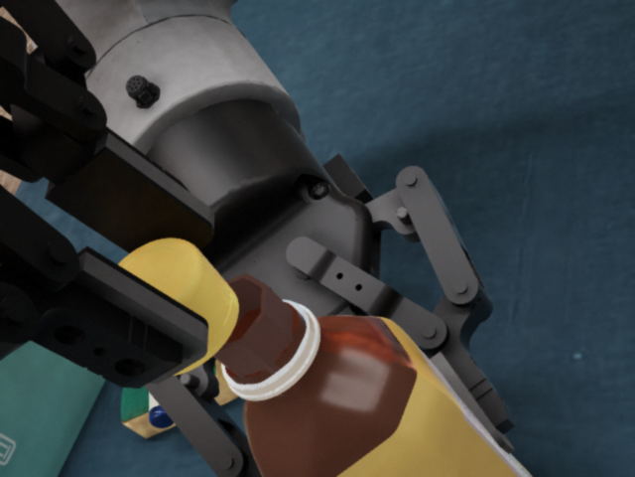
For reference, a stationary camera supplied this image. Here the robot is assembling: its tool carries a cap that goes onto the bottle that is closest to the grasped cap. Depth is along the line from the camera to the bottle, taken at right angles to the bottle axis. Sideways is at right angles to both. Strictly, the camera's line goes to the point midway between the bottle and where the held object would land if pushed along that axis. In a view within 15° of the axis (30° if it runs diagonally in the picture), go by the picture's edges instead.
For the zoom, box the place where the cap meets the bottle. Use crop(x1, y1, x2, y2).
crop(50, 187, 340, 477)
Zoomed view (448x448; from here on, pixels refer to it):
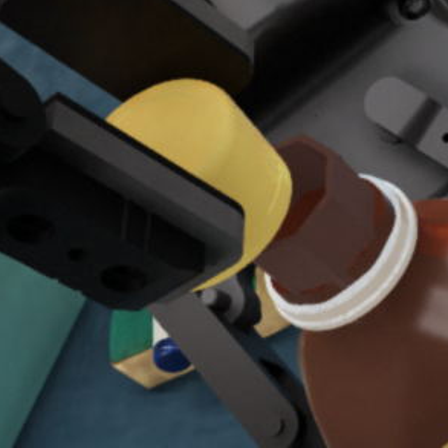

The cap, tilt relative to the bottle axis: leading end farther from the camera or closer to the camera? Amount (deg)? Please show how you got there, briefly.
If it were straight, the cap would be seen about 52° from end-on
It's seen about 48° from end-on
Its rear end leans 52 - 48 = 4° closer to the camera, so its leading end points farther from the camera
Answer: Farther, 4 degrees

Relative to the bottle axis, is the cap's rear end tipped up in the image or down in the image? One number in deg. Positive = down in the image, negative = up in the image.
-5
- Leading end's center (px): (212, 217)
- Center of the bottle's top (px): (276, 193)
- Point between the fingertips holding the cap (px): (180, 152)
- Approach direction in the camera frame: [0.51, 0.57, 0.64]
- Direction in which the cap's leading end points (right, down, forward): [0.40, 0.61, 0.68]
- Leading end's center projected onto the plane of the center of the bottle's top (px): (243, 244)
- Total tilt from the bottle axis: 7 degrees
